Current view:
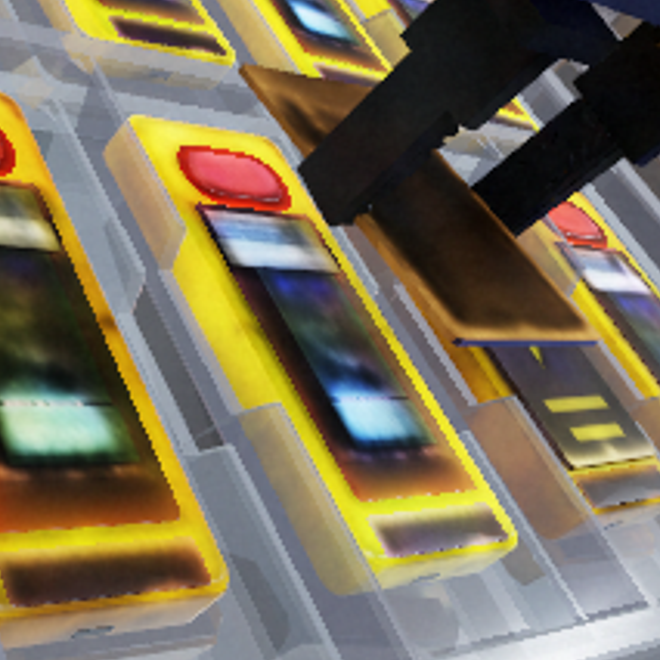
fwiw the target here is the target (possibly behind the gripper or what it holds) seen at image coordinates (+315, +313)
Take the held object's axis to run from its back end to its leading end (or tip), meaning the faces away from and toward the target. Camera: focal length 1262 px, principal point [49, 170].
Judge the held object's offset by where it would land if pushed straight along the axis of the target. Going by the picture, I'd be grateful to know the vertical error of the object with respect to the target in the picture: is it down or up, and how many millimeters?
Up, 3.8 mm
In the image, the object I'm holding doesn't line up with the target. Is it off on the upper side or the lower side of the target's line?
upper
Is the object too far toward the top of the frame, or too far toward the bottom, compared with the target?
Too far toward the top
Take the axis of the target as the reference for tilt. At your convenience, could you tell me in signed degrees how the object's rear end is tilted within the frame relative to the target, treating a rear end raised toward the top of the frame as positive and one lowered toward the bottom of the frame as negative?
+5.9°
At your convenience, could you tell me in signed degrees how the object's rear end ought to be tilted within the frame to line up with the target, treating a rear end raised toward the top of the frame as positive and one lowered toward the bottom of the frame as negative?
-5.9°
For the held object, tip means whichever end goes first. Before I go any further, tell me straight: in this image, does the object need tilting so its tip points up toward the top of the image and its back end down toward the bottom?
Yes
